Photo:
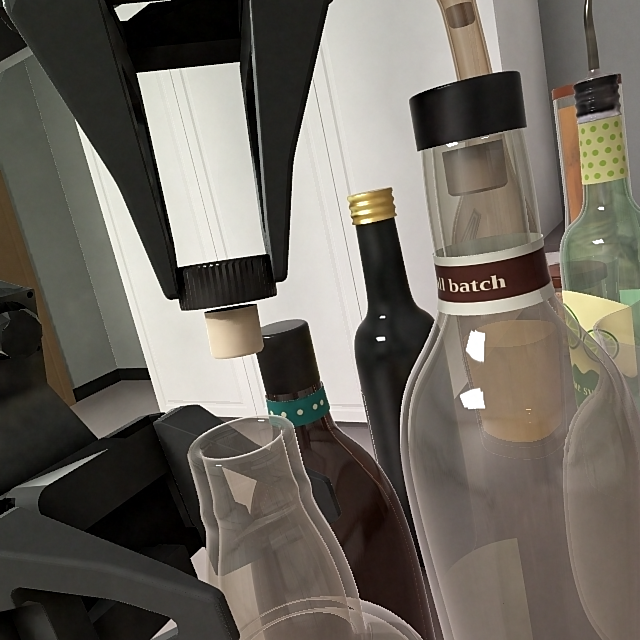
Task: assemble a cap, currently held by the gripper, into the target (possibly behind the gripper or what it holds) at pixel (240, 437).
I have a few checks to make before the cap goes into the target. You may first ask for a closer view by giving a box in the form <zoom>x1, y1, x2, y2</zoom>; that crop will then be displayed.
<zoom>80, 210, 430, 560</zoom>
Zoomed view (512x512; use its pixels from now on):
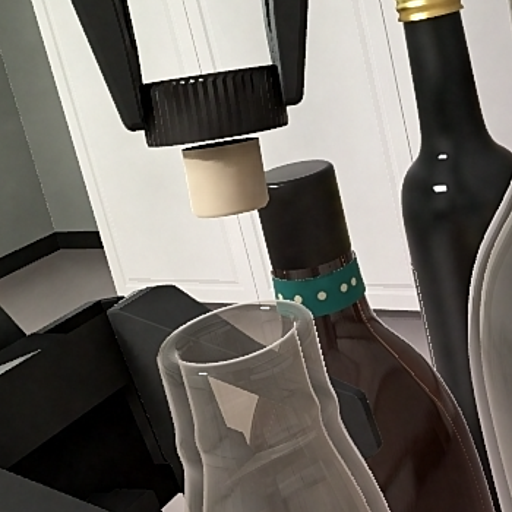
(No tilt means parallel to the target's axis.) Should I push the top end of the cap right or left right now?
Left
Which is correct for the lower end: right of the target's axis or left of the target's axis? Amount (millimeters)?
right, 5.3 mm
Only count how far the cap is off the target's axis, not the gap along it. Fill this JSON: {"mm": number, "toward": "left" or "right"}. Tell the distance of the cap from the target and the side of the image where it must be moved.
{"mm": 5.3, "toward": "left"}
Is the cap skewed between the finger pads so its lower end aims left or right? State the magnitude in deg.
0 degrees
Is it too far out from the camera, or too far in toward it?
Too far out from the camera, 13.6 mm.
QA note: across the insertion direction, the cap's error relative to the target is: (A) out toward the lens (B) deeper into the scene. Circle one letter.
B
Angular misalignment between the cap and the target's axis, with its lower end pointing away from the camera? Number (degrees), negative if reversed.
-6
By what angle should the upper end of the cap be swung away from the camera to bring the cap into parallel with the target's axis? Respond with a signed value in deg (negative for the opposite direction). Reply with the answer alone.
-6
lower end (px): x=231, y=210
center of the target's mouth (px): x=234, y=333
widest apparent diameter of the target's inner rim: 123 px
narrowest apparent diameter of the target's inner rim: 46 px
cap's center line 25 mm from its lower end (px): x=210, y=86
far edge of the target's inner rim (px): x=230, y=311
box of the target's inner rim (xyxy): [175, 306, 294, 363]
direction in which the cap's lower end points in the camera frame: [0.15, 0.98, 0.11]
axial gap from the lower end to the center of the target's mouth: 19.9 mm
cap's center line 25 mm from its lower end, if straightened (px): x=200, y=88
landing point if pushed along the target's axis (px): x=254, y=301
